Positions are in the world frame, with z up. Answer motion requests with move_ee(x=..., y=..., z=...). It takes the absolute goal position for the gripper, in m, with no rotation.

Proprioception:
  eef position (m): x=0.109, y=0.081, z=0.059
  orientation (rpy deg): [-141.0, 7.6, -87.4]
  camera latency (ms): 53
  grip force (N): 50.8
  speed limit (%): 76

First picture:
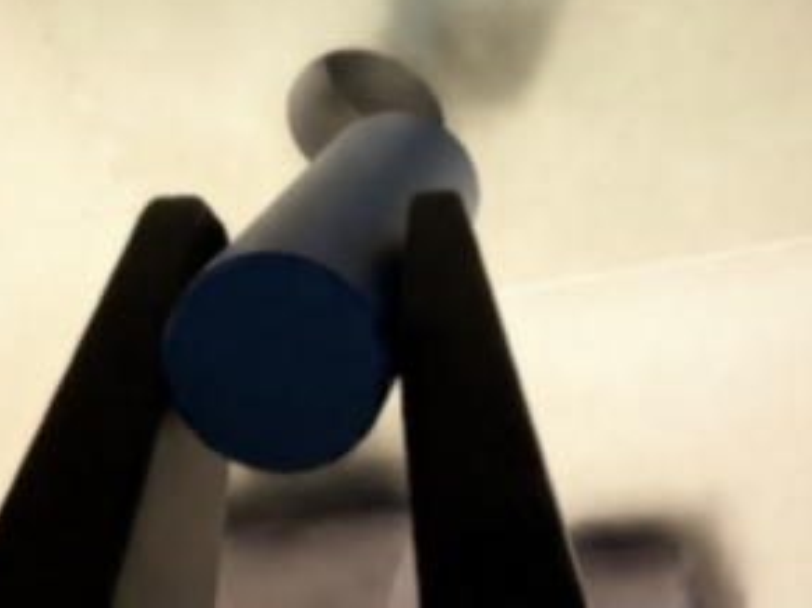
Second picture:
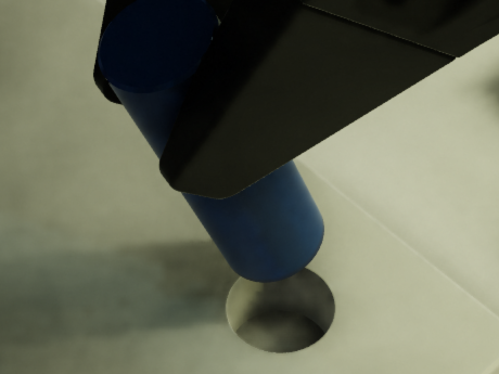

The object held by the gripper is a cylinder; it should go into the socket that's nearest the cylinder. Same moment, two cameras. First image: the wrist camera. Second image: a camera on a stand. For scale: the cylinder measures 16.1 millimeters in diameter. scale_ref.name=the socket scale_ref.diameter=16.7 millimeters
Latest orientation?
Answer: [-141.0, 7.6, -87.4]
